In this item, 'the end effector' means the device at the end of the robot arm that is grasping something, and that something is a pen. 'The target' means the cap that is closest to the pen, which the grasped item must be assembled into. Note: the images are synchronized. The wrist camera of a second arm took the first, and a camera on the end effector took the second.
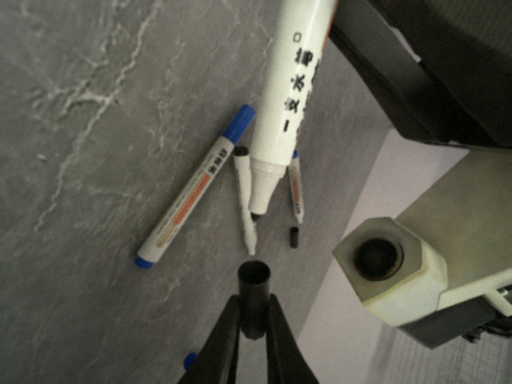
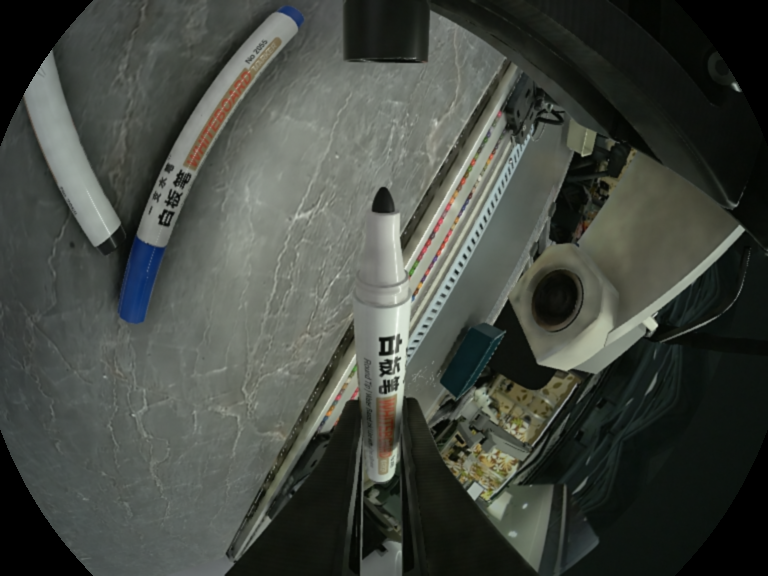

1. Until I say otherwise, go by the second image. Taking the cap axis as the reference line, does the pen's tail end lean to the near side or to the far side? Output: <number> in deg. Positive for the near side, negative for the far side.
13
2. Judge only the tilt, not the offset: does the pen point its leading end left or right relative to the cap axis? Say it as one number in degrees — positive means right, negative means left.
0
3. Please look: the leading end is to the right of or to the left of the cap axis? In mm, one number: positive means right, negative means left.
0
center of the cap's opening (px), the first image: [254, 271]
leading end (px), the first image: [253, 221]
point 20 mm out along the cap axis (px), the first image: [253, 231]
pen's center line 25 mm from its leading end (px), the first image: [270, 155]
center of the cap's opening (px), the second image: [385, 60]
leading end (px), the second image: [383, 186]
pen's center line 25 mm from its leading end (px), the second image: [382, 296]
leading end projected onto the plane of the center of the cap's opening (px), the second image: [385, 60]
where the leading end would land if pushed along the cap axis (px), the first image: [254, 271]
